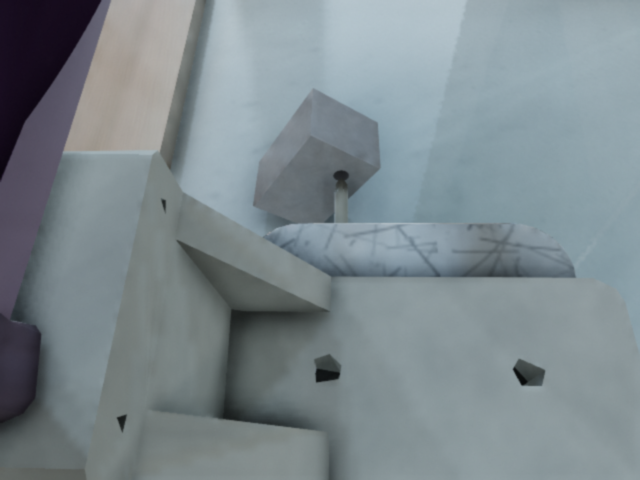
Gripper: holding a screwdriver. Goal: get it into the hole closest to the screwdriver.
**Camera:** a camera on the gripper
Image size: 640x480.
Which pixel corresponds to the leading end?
[341, 179]

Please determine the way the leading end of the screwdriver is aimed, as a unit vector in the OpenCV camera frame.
[0.03, -0.90, 0.44]

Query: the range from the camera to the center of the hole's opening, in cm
19.1 cm

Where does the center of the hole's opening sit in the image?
[341, 175]

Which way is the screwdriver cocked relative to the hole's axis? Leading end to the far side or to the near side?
near side

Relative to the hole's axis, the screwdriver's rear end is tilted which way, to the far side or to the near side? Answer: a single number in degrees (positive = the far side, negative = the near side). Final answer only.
9

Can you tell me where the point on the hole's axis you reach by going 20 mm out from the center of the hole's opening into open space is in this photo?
[341, 214]

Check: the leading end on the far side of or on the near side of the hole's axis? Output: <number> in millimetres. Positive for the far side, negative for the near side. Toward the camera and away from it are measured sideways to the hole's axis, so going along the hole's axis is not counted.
-0.3

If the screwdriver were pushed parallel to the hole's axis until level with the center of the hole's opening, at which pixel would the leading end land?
[341, 175]
